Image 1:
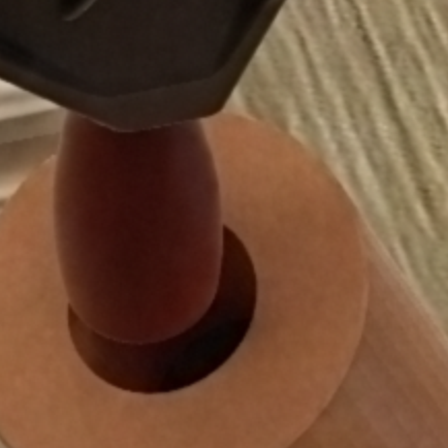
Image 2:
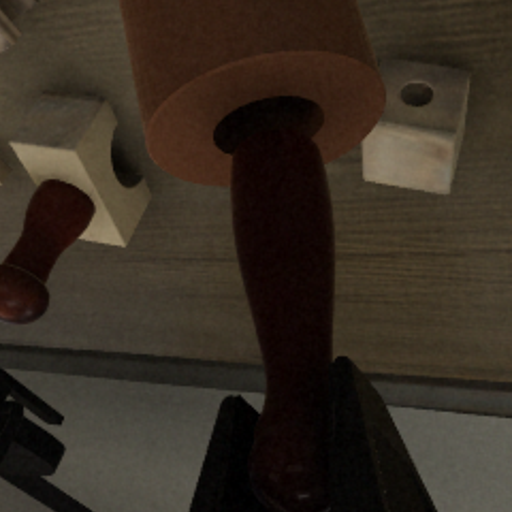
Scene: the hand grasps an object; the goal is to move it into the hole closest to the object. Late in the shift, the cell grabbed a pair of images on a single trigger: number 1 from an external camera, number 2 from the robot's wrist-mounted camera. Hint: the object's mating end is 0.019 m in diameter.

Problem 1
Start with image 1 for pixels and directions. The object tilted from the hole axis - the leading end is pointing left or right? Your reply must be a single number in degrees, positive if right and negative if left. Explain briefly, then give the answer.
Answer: Leading end at (140, 278)
20 mm back along its center line: (136, 189)
If it were straight, that would be at (86, 209)
The difference has a component of 48.2 px right
At about 8.69 px/mm, that's 48.2 / 8.69 = 5.5 mm
Its tail end leans asin(5.5 / 20) = 16° that way, so its leading end points left
Answer: -16

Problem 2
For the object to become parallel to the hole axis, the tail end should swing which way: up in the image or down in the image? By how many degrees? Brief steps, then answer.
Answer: Leading end at (140, 278)
20 mm back along its center line: (136, 189)
If it were straight, that would be at (86, 209)
The difference has a component of 17.2 px up in the image
At about 8.28 px/mm, that's 17.2 / 8.28 = 2.1 mm
Its tail end leans asin(2.1 / 20) = 6° that way, so its leading end points down in the image
Answer: Down, 6°
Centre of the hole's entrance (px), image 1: (161, 301)
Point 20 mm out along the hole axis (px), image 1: (108, 233)
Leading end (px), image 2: (276, 158)
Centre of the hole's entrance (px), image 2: (269, 128)
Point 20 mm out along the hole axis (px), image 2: (292, 217)
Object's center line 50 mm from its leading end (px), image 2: (297, 385)
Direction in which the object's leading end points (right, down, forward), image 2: [-0.12, -0.78, 0.61]
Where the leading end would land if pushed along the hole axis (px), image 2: (269, 129)
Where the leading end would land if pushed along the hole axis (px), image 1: (158, 300)
